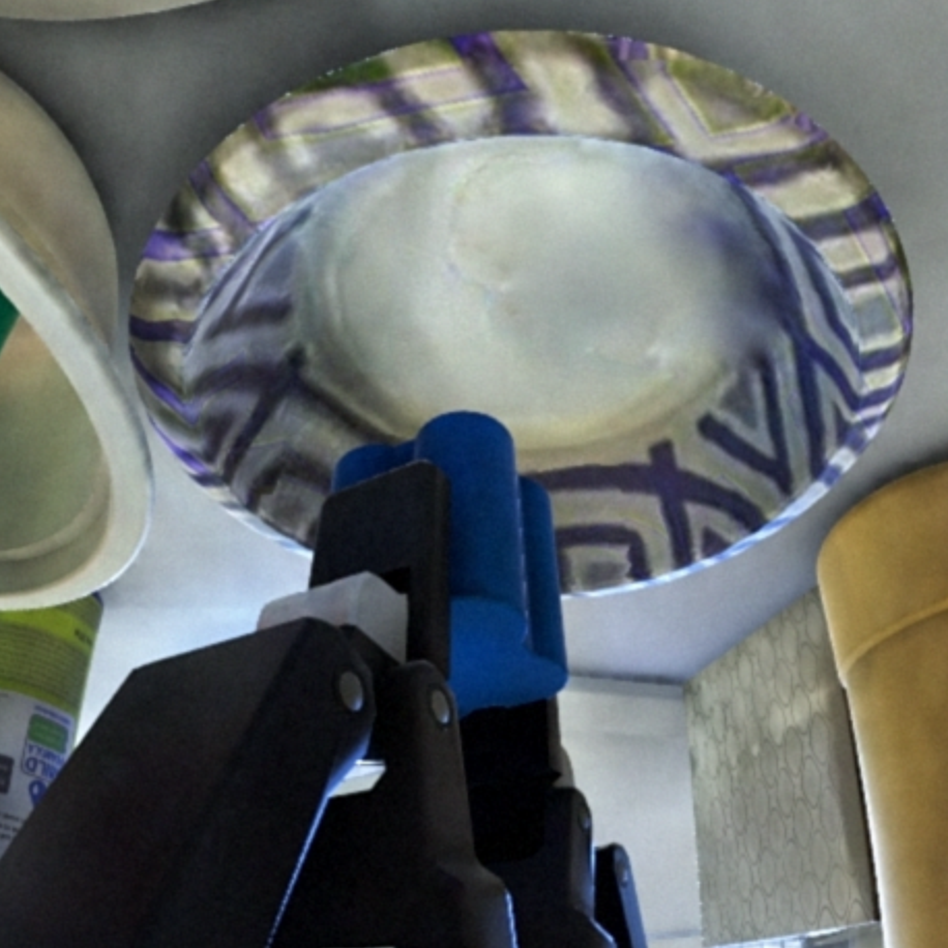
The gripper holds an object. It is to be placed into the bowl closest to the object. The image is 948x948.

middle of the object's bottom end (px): [443, 491]
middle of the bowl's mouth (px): [523, 437]
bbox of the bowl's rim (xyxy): [191, 137, 859, 592]
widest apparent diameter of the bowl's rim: 669 px
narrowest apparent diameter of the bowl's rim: 455 px
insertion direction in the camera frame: [-0.02, -0.83, 0.55]
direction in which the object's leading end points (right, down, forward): [-0.05, -0.75, 0.66]
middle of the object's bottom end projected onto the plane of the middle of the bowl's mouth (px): [444, 469]
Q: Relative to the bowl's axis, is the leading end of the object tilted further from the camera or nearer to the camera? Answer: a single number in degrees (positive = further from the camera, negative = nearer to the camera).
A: 8
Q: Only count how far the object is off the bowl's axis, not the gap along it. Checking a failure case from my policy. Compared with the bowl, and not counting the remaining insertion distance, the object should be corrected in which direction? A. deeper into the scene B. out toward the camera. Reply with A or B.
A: B
